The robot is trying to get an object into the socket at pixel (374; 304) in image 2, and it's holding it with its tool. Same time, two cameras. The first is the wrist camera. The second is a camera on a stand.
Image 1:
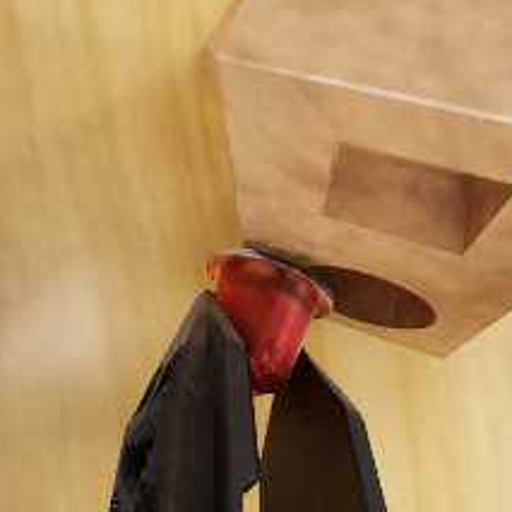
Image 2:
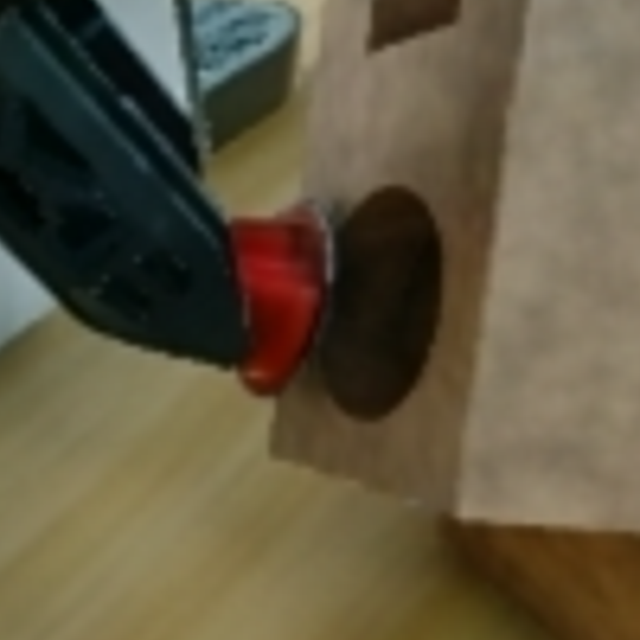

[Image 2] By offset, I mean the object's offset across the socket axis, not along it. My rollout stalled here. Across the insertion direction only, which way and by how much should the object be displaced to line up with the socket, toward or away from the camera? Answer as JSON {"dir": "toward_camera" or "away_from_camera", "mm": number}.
{"dir": "toward_camera", "mm": 24.5}
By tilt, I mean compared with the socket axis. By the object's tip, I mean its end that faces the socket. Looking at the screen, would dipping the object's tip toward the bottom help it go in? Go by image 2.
No
